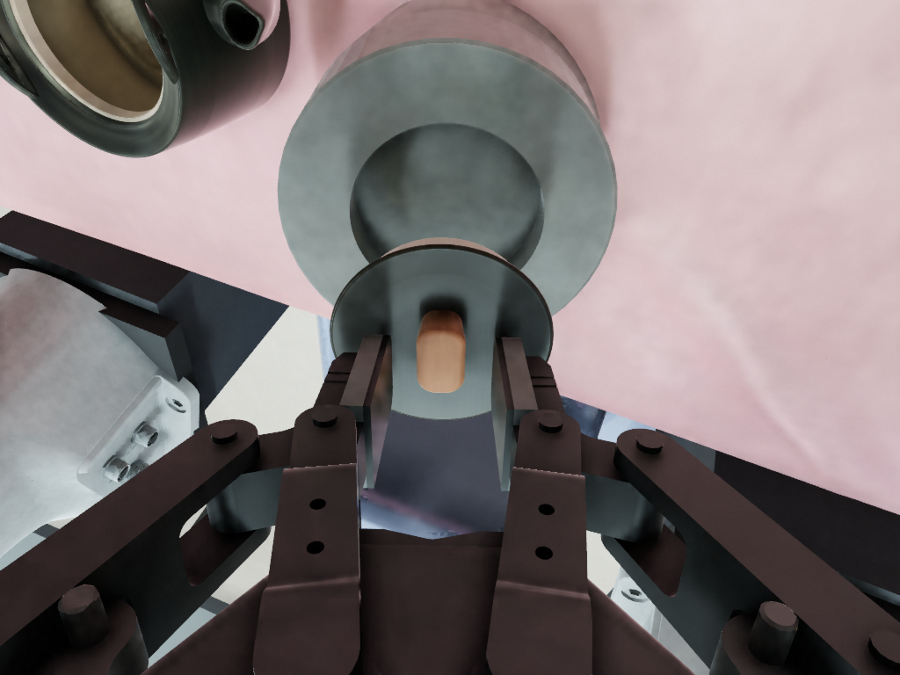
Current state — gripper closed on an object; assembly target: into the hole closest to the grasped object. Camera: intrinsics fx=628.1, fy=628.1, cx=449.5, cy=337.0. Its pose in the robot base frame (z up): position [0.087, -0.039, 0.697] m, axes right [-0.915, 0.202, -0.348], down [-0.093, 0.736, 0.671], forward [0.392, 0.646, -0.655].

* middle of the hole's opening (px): (446, 219)
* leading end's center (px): (442, 312)
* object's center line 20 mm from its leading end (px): (441, 358)
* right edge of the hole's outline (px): (543, 224)
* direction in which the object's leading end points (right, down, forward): [0.01, -0.63, 0.78]
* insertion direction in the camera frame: [0.02, -0.62, 0.78]
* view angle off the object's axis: 36.7°
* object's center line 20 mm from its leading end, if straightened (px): (440, 358)
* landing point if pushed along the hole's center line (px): (445, 254)
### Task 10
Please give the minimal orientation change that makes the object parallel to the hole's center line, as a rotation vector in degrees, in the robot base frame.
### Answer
[0, 0, 0]
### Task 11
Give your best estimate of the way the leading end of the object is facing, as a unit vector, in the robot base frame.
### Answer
[0.35, 0.04, -0.93]
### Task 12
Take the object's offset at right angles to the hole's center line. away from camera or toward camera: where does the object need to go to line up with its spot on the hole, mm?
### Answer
toward camera, 12.5 mm
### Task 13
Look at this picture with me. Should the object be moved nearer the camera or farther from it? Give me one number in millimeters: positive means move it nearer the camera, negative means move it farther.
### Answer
+12.5 mm
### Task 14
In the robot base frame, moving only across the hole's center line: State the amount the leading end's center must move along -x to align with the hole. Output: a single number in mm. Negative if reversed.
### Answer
2.6
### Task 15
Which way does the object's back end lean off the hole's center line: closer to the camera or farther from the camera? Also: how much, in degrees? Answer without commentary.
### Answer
farther, 0.4°
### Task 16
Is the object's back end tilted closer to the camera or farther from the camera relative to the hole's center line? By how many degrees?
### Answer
farther, 0.4°
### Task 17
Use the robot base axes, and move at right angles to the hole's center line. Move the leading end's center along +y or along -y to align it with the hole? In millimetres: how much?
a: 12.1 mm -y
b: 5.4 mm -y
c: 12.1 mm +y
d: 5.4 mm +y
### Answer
a
